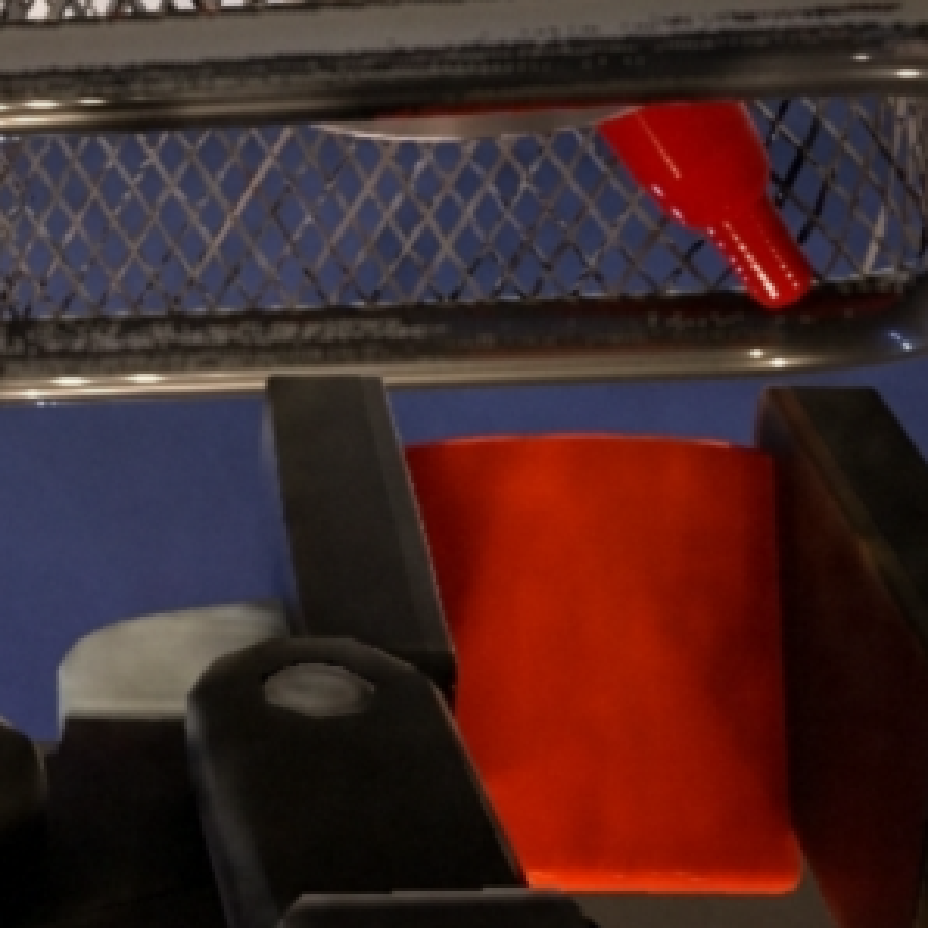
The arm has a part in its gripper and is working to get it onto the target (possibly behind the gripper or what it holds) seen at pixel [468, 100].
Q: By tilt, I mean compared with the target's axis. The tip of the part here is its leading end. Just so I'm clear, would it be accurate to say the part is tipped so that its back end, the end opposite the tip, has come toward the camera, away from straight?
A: Yes

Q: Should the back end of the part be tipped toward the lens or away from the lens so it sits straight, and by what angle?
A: Away from the lens, 2°

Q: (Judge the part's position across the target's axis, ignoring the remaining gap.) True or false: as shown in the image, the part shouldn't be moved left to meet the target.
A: False
